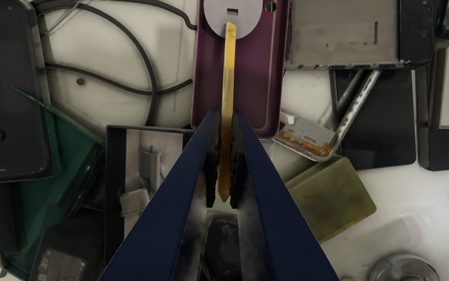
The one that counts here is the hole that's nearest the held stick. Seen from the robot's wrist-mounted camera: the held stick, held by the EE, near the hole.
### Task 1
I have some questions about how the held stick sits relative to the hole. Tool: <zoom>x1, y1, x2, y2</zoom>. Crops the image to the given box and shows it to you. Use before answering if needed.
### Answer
<zoom>180, 0, 280, 100</zoom>
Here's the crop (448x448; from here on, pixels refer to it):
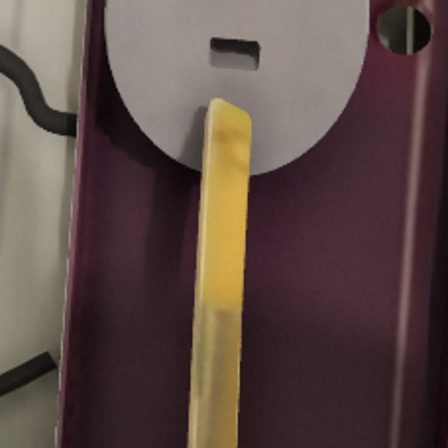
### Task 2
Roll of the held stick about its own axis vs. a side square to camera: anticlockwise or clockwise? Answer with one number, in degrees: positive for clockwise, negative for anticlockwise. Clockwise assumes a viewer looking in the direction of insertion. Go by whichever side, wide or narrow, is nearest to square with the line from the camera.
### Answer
+19.1
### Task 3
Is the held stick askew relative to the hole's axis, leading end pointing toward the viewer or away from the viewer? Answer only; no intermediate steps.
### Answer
Toward
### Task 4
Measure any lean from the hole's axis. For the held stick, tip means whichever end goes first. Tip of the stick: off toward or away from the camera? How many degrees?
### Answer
Toward, 1.6°
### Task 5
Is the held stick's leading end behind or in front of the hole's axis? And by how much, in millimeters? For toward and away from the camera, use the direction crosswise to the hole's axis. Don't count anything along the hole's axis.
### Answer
Behind, 4.2 mm
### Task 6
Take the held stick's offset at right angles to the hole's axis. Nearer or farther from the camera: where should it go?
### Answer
nearer
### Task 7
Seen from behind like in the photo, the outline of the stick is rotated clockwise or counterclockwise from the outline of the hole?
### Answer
clockwise
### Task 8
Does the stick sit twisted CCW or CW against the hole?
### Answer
It sits twisted 17.9° CW.
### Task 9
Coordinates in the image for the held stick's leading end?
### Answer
x=228, y=111
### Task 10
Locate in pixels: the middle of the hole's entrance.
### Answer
x=234, y=54
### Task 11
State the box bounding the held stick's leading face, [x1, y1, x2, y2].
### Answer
[204, 93, 251, 128]
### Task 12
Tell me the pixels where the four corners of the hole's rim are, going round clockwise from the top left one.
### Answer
x=210, y=37, x=261, y=41, x=258, y=71, x=208, y=67
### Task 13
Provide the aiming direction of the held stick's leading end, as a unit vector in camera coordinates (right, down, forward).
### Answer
[0.05, -0.98, 0.20]
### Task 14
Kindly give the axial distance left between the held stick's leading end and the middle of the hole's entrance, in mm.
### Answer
4.7 mm
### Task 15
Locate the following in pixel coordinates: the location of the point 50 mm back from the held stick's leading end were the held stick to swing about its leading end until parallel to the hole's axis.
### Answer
x=206, y=409
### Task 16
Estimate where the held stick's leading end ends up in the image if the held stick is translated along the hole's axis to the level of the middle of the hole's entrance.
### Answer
x=230, y=86
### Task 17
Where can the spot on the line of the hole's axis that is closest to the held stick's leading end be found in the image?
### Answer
x=232, y=79
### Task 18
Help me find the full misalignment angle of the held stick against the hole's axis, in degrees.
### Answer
1.9°
